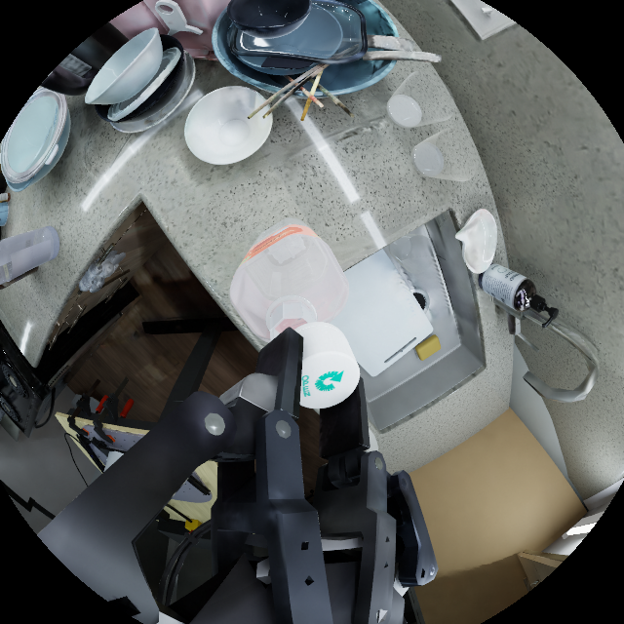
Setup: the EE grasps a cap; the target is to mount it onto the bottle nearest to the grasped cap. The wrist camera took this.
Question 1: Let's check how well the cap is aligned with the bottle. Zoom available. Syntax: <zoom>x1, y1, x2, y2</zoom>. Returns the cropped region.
<zoom>250, 260, 390, 400</zoom>
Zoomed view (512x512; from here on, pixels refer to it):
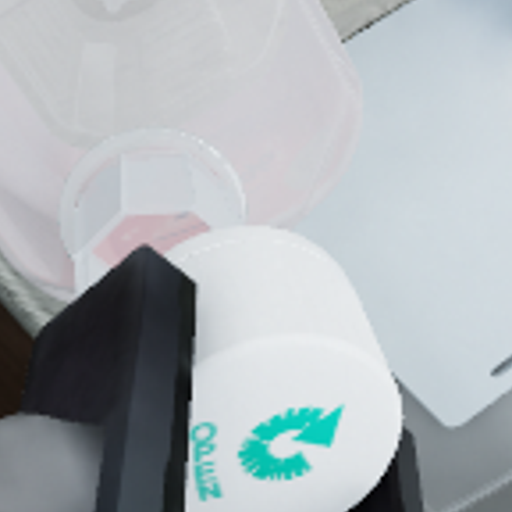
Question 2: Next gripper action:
Swing the cap's rear end 5° left, pivoting on its leading end. Shift the cap 9 mm left and 2 mm farther from the camera. Then guide it straight on.
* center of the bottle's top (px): (162, 283)
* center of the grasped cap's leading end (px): (235, 339)
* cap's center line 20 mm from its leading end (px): (271, 435)
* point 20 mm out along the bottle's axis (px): (171, 362)
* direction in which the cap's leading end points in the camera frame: [-0.19, -0.40, 0.90]
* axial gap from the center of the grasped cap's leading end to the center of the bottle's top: 20 mm
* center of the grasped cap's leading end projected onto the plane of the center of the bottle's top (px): (218, 262)
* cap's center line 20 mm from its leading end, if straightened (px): (257, 441)
